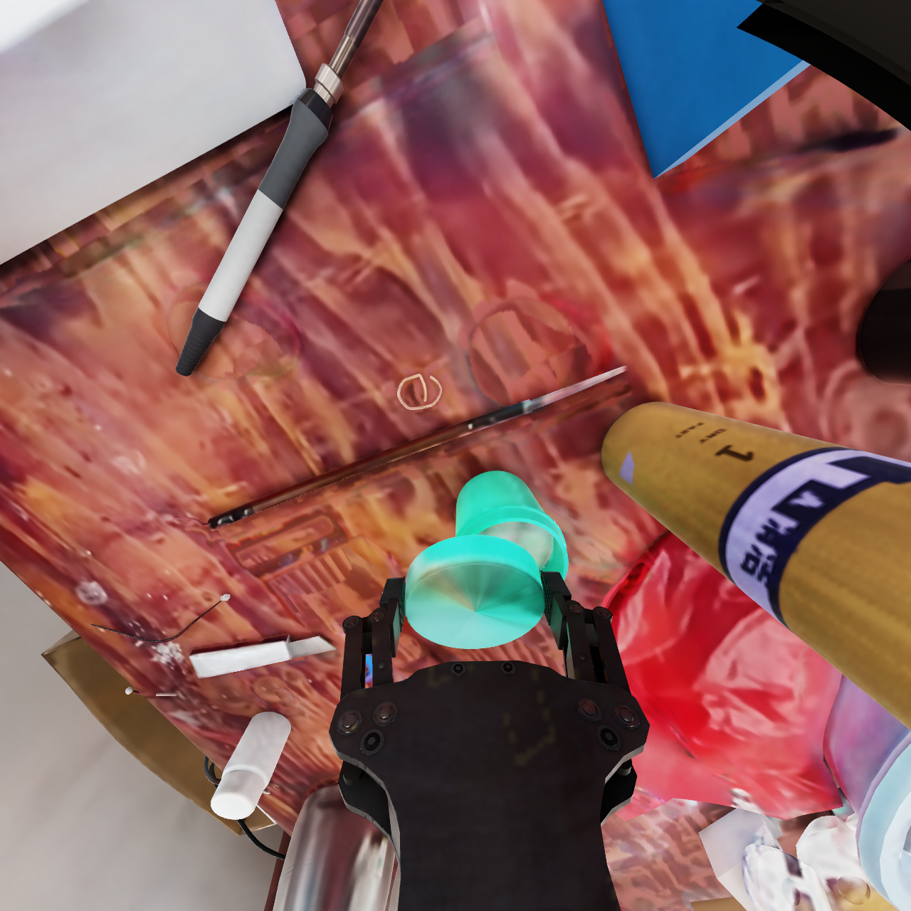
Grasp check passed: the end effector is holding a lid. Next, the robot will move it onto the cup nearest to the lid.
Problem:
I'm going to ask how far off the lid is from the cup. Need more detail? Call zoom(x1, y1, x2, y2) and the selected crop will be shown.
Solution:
zoom(270, 360, 650, 740)
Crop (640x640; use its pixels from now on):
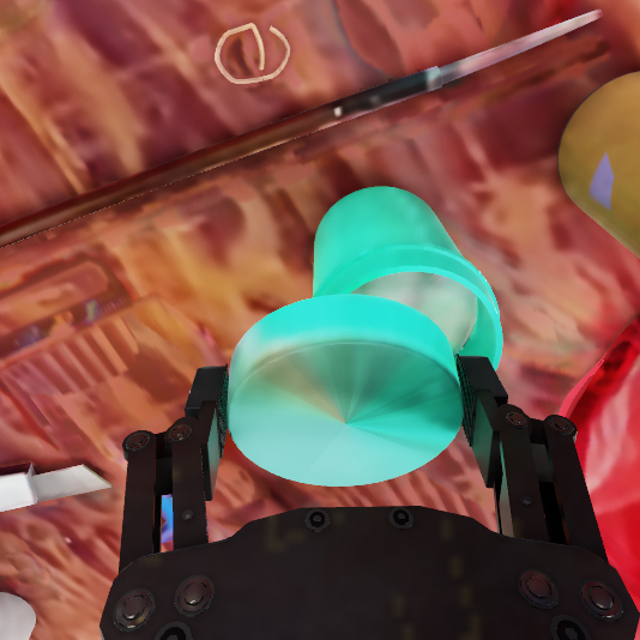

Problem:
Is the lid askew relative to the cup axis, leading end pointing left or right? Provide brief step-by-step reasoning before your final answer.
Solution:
Leading end at (342, 375)
10 mm back along its center line: (344, 405)
If it were straight, that would be at (344, 399)
The difference has a component of 1.4 px left
At about 3.58 px/mm, that's 1.4 / 3.58 = 0.4 mm
Its rear end leans asin(0.4 / 10) = 2° that way, so its leading end points right
Final answer: right

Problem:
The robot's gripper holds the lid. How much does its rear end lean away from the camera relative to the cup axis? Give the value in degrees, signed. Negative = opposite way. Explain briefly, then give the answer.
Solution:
If it were straight, the lid would be seen about 39° from end-on
It's seen about 53° from end-on
Its rear end leans 53 - 39 = 14° away from the camera, so its leading end points towards the camera
Final answer: 14

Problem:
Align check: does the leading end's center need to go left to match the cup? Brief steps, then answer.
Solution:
Leading end at (342, 375), cup at (408, 350)
Gap along the axis ≈ 9.5 mm
Pushed straight on, it lands at (340, 354)
Its miss has a component of 67.6 px left
Scale that way ≈ 3.21 px/mm
Offset = 67.6 / 3.21 = 21.1 mm
Final answer: no
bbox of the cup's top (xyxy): [313, 265, 503, 426]
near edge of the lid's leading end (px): (321, 295)
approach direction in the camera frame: [-0.02, -0.31, 0.95]
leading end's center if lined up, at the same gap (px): (413, 370)
